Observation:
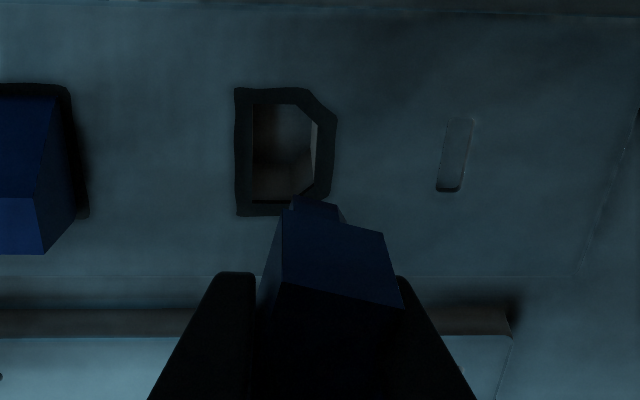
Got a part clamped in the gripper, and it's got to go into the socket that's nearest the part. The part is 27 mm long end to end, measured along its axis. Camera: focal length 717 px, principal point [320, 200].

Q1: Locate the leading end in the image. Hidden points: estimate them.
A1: [305, 258]

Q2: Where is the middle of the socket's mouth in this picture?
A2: [284, 156]

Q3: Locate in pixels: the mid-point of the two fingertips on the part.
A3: [296, 298]

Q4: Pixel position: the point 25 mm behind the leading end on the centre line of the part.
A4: [311, 377]

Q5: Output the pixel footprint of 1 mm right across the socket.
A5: 6.4

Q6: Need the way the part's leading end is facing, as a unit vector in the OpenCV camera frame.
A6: [-0.05, -0.39, 0.92]

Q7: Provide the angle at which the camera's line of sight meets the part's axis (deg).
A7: 28°

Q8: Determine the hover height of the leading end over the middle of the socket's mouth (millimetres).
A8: 23.8 mm

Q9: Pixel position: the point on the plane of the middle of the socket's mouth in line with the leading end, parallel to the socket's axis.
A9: [297, 157]

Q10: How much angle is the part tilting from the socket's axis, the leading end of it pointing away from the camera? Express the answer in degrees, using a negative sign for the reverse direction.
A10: +14

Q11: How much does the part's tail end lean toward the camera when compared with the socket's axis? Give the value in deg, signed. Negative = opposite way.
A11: +14

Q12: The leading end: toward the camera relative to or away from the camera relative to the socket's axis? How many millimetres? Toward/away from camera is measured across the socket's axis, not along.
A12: away, 0.2 mm

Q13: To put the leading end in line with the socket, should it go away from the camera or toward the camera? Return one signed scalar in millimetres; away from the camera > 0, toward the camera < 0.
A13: -0.2

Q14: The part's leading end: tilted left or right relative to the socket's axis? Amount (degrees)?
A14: right, 1°

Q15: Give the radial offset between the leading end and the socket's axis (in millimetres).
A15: 2.1 mm
